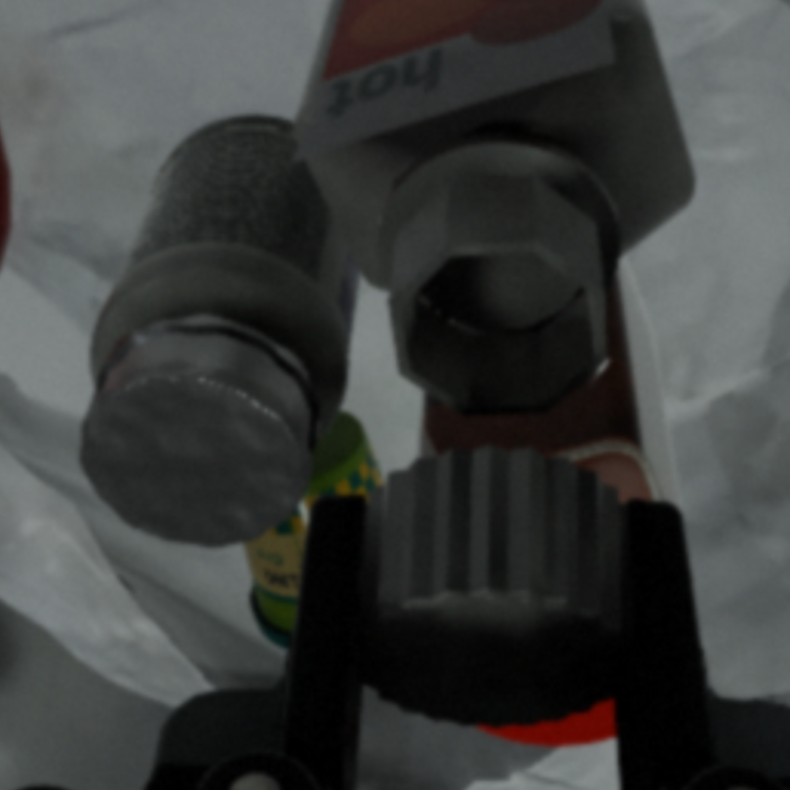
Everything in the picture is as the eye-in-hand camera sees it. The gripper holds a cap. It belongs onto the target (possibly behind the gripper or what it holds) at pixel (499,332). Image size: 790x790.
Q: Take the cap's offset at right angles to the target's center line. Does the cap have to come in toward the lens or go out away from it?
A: in
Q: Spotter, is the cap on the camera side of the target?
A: No
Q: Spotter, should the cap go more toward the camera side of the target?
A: Yes
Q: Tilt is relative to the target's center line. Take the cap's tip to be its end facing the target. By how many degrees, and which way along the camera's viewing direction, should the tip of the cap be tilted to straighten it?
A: 11° away from the camera
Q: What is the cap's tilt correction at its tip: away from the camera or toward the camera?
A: The tip needs 11° away from the camera.
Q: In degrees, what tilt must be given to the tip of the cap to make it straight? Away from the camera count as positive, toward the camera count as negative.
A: +11°
